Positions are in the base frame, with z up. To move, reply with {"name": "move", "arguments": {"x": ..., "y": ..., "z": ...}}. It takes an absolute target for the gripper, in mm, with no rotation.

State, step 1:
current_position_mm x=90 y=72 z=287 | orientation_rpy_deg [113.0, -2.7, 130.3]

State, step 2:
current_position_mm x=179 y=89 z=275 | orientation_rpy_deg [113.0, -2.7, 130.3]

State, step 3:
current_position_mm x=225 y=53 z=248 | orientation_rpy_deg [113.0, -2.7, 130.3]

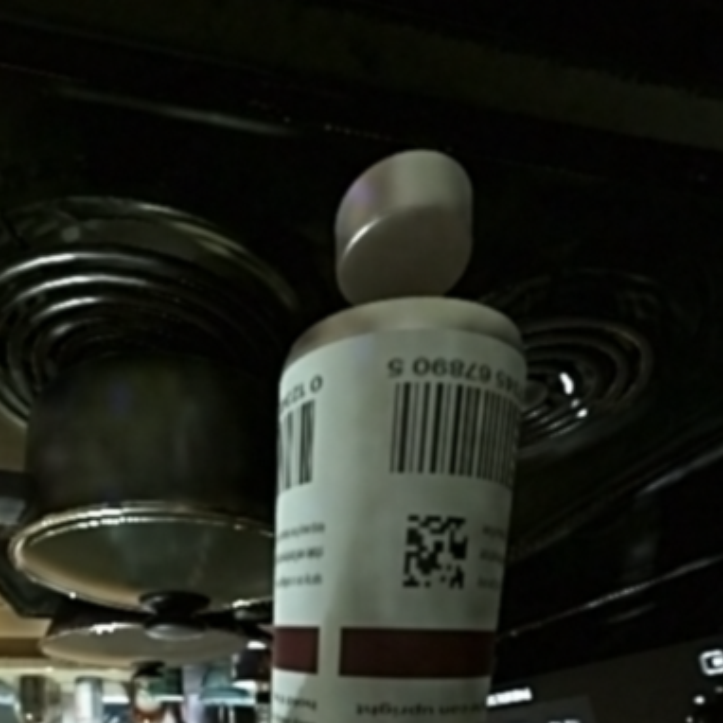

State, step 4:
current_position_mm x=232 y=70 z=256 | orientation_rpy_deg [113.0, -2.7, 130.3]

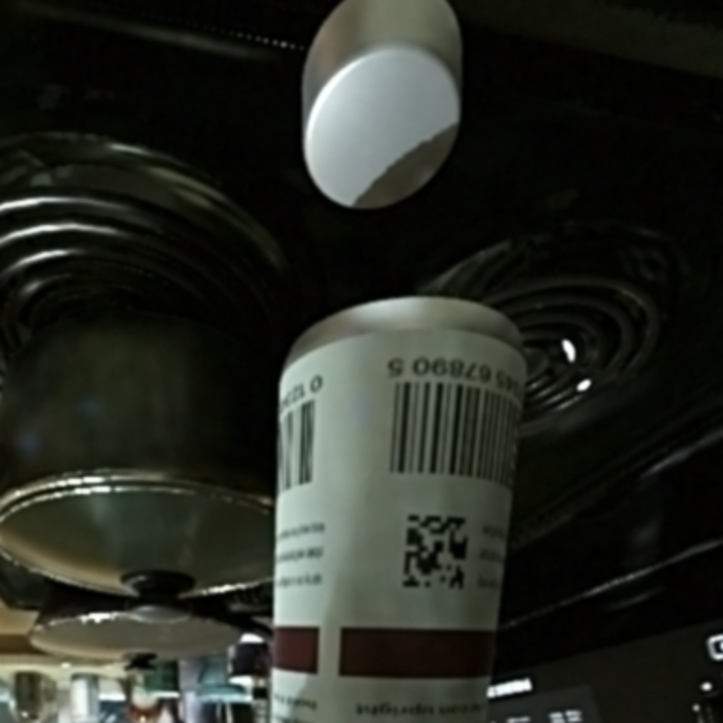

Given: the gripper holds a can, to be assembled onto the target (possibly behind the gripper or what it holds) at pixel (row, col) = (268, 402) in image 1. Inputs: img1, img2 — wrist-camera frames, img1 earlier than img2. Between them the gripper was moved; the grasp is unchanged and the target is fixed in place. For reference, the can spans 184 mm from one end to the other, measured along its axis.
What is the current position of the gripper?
x=232 y=70 z=256
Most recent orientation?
[113.0, -2.7, 130.3]
